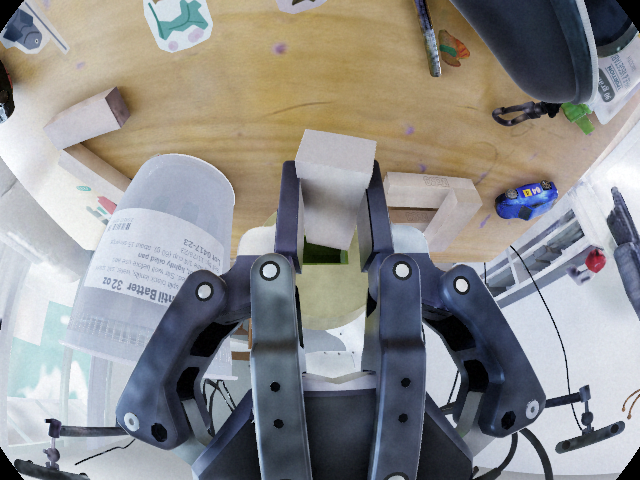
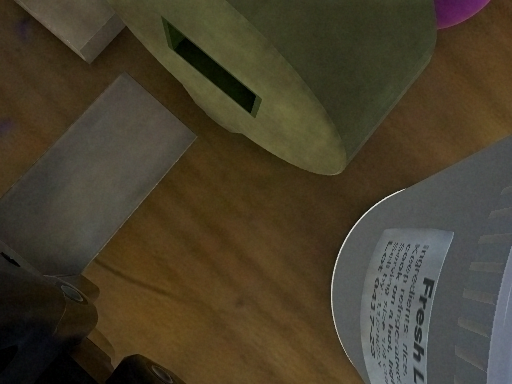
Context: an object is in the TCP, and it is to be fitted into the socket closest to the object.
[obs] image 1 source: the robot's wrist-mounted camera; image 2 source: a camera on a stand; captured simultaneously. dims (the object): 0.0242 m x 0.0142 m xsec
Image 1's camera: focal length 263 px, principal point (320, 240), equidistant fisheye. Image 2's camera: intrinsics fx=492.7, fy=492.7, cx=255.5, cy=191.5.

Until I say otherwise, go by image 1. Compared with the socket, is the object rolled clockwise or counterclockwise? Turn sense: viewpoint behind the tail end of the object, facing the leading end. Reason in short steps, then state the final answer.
Across its leading end, its midline runs from (309, 231) to (350, 239)
Matched to the socket, that would run from (308, 235) to (350, 235)
So it's rolled about 13° clockwise
Answer: Clockwise

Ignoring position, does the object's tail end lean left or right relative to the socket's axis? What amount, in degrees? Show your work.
Leading end at (329, 235)
50 mm back along its center line: (333, 190)
If it were straight, that would be at (336, 172)
The difference has a component of 1.2 px left
At about 2.43 px/mm, that's 1.2 / 2.43 = 0.5 mm
Its tail end leans asin(0.5 / 50) = 1° that way, so its leading end points right
Answer: 1° left

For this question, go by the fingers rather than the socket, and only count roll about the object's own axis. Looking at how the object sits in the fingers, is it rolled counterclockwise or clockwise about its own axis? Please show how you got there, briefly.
Across its leading end, its midline runs from (309, 231) to (350, 239)
Square in the fingers, that would run from (308, 235) to (350, 235)
So it's rolled about 13° clockwise
Answer: Clockwise

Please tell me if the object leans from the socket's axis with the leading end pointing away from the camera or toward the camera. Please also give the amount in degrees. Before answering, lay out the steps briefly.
If it were straight, the object would be seen about 32° from end-on
It's seen about 21° from end-on
Its tail end leans 32 - 21 = 11° toward the camera, so its leading end points away from the camera
Answer: 11° away
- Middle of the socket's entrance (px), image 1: (321, 249)
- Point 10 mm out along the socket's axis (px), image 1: (322, 241)
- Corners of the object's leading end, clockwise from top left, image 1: (312, 220), (352, 228), (348, 251), (306, 242)
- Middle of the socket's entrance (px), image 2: (211, 71)
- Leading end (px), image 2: (156, 110)
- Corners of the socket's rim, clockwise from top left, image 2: (166, 21), (256, 95), (250, 113), (173, 49)
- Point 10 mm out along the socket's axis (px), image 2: (187, 98)
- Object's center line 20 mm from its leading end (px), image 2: (106, 166)
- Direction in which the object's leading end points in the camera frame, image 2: [0.58, -0.76, 0.30]
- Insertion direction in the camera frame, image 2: [0.63, -0.77, 0.12]
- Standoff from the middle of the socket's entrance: 17.6 mm
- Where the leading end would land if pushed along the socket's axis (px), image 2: (199, 60)
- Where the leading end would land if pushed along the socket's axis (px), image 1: (328, 250)
